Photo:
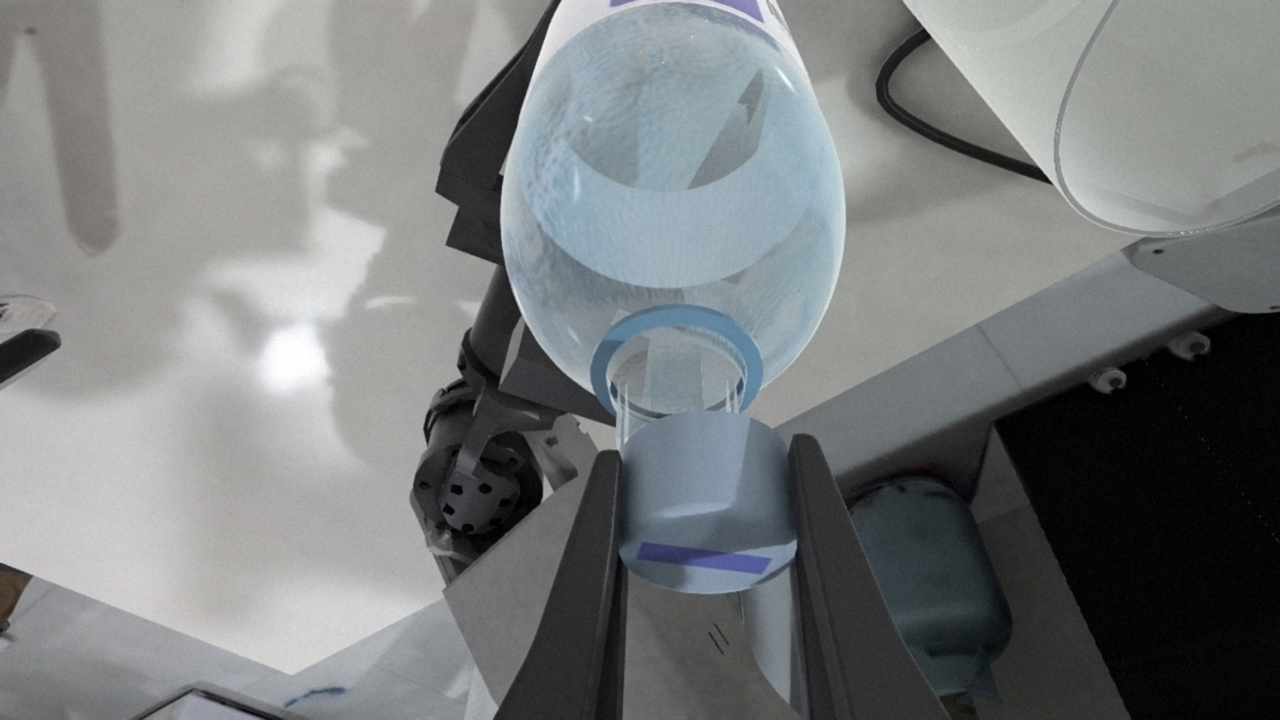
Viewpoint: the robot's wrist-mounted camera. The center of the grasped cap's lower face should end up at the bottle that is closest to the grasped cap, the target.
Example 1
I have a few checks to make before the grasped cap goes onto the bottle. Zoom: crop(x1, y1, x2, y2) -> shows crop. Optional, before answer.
crop(530, 280, 860, 610)
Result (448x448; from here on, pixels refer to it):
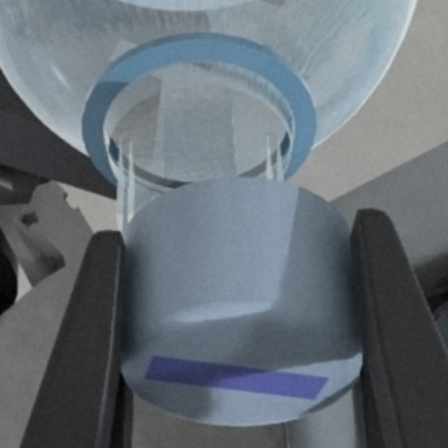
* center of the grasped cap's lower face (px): (236, 248)
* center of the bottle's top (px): (202, 234)
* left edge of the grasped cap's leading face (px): (122, 251)
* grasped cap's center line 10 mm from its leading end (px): (238, 318)
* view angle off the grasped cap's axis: 55 deg
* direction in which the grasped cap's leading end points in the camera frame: [0.03, -0.73, 0.68]
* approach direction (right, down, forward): [0.01, -0.67, 0.74]
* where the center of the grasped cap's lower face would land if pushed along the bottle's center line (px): (235, 236)
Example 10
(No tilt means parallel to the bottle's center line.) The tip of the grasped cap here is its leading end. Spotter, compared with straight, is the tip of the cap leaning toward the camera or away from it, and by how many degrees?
Toward the camera, 5°
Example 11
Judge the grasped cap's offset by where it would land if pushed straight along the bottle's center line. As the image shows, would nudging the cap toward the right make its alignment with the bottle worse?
Yes
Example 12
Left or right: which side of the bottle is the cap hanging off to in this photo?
right
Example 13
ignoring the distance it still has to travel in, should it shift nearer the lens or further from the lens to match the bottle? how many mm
nearer the lens, 1 mm
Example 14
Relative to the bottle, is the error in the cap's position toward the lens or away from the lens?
Away from the lens
